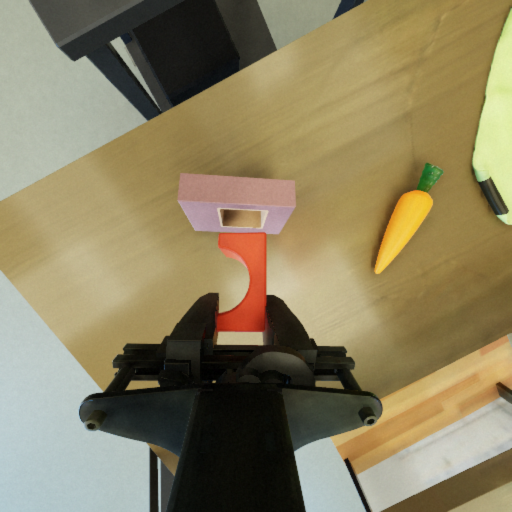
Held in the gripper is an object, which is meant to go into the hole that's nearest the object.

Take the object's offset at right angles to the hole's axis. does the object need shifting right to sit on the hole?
no
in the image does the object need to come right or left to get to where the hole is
left
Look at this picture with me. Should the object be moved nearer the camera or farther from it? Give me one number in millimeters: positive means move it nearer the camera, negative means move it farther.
-21.2 mm
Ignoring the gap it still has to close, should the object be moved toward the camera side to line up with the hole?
No
